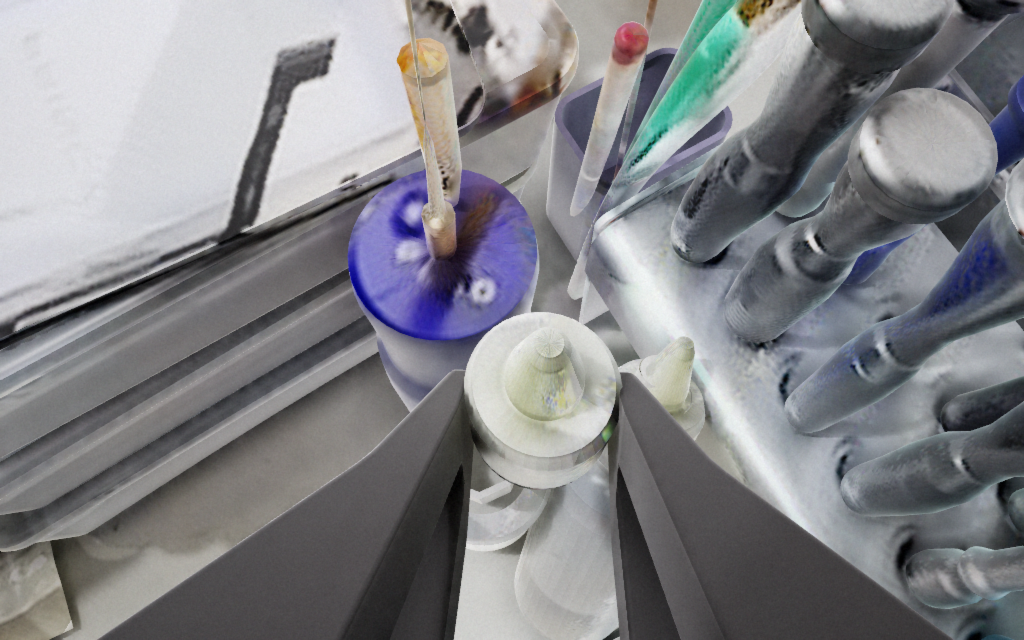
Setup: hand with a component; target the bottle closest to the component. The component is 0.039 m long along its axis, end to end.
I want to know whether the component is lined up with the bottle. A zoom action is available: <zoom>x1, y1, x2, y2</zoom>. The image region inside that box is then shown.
<zoom>370, 290, 690, 610</zoom>
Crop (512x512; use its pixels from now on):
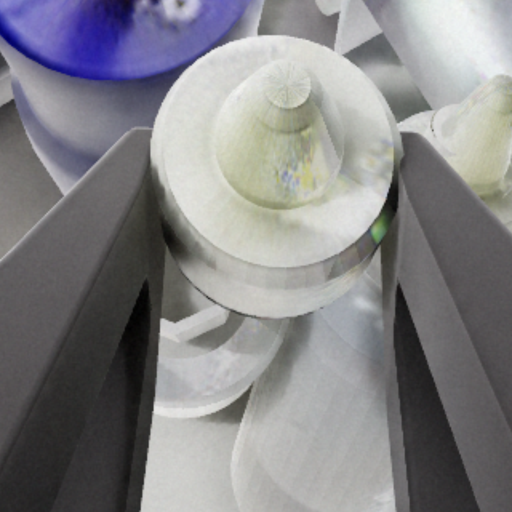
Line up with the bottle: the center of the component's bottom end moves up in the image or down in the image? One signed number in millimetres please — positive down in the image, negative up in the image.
1.1
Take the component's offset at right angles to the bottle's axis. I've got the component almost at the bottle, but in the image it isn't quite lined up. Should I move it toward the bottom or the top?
bottom
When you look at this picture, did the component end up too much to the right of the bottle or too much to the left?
right
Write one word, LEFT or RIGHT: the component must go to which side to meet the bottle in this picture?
LEFT
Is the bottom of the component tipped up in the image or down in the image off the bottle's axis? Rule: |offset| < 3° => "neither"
Down
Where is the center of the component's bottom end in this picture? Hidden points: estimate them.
[268, 209]
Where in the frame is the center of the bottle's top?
[173, 264]
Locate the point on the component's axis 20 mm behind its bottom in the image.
[272, 153]
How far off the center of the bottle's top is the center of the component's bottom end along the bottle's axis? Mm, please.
Unclear from nearly end-on: about 35 to 52 mm. A look from the side would settle it.
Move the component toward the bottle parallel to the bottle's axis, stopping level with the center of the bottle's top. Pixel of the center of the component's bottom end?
[260, 255]
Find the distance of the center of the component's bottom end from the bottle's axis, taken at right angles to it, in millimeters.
11.6
